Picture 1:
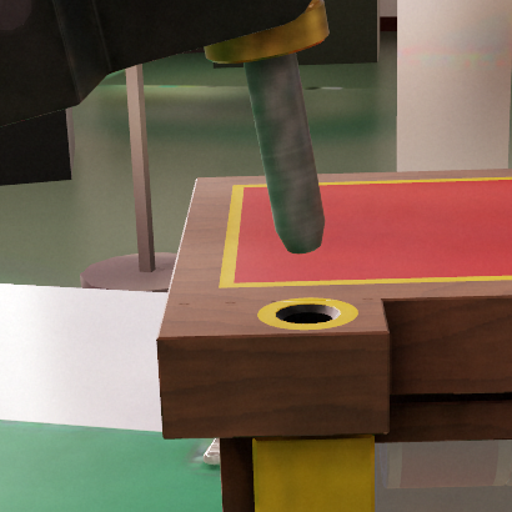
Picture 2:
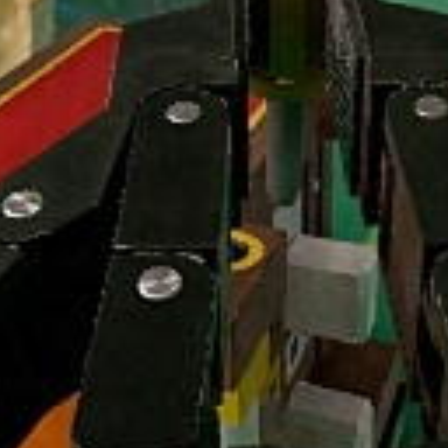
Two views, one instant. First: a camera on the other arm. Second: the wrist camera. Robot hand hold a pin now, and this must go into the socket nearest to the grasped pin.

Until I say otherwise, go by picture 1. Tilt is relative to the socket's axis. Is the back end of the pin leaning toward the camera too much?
Yes
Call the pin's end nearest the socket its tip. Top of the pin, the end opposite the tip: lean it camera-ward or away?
Away
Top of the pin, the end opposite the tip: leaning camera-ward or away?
Camera-ward
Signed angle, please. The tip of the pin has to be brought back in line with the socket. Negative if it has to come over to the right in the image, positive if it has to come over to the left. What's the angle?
9°
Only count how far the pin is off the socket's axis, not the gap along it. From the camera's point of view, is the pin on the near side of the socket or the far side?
The near side.
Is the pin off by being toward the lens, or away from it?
Toward the lens, 10.5 mm.
